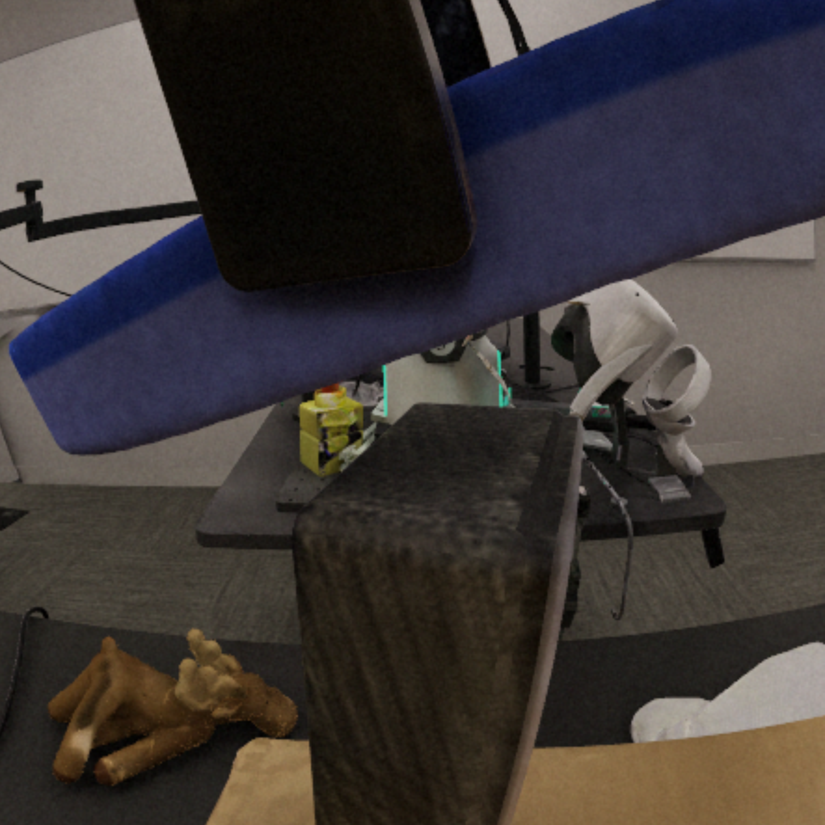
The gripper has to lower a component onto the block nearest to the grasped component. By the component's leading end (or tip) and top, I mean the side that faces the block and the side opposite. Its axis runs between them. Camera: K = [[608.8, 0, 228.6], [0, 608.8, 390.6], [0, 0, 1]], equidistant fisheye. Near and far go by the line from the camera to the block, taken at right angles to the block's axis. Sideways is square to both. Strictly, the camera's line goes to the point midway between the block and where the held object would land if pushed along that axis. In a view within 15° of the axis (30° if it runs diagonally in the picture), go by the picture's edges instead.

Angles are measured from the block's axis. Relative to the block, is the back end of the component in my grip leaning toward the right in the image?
No
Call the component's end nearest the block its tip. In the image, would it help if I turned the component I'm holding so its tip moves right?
No
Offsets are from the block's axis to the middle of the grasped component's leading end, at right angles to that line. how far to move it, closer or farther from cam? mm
closer, 2.1 mm
